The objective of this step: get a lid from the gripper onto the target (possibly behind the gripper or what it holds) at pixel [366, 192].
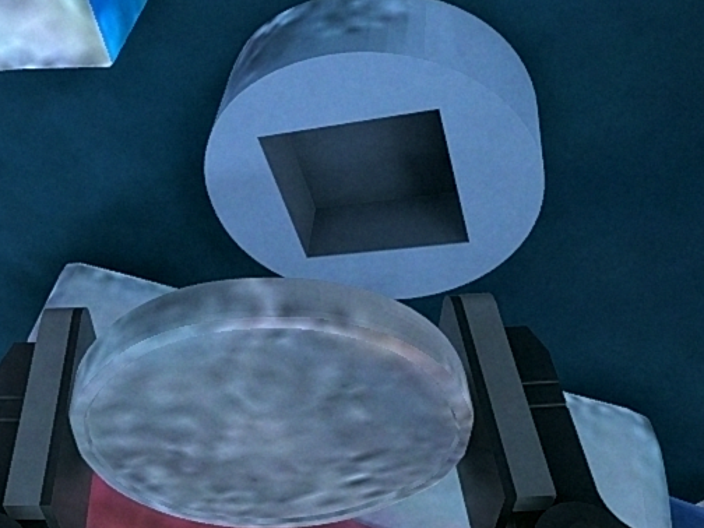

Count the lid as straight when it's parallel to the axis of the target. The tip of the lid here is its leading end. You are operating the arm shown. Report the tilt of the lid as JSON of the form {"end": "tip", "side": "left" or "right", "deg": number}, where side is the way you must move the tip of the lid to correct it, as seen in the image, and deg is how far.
{"end": "tip", "side": "right", "deg": 10.8}

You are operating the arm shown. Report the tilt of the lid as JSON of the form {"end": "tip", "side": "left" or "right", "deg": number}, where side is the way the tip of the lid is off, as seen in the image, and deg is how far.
{"end": "tip", "side": "left", "deg": 10.8}

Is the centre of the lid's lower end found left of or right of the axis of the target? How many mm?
left, 10.2 mm

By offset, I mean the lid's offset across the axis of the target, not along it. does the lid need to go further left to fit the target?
no

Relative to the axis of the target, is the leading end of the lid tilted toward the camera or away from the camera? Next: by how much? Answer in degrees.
away, 1.1 deg

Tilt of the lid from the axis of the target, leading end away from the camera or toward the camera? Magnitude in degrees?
away, 1.1 deg

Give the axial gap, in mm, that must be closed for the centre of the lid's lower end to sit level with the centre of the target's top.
40.7 mm

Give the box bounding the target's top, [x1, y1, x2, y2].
[207, 51, 544, 298]

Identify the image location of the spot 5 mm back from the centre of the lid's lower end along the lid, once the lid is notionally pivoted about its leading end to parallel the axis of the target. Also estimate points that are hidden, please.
(265, 428)

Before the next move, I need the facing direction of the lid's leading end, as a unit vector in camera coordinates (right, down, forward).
[0.02, -0.74, 0.67]

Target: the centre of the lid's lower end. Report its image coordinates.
(270, 401)

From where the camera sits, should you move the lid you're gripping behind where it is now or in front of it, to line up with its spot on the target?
In front

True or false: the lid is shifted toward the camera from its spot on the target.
False

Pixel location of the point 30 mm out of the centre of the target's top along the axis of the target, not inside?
(349, 324)

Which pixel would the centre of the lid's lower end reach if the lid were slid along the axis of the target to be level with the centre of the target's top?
(304, 219)

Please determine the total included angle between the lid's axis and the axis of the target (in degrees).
10.8 deg
